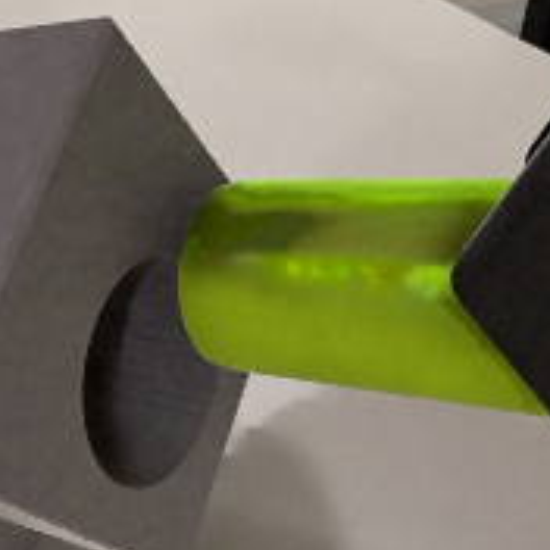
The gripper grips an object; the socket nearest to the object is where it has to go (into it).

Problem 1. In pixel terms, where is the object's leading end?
(222, 274)
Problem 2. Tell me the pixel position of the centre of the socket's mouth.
(158, 372)
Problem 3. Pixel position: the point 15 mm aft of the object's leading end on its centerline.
(379, 285)
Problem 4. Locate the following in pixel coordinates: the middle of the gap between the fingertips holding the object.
(543, 286)
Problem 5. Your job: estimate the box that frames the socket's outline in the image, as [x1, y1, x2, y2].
[82, 253, 219, 489]
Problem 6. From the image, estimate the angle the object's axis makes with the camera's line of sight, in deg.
59.6
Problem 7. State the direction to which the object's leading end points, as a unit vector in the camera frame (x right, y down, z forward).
[-0.80, -0.10, 0.59]
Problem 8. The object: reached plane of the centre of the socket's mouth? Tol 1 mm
No
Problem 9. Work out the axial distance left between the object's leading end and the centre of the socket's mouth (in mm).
3.2
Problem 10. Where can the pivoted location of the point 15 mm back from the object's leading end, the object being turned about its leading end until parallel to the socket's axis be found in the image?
(379, 288)
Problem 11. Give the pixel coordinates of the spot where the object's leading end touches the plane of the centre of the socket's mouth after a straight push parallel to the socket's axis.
(194, 271)
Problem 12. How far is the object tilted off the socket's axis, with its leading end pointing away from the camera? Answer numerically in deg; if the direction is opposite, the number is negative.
0.2
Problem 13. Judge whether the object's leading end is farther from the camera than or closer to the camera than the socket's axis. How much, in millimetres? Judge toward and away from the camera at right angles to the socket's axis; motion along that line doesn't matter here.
3.8 mm farther
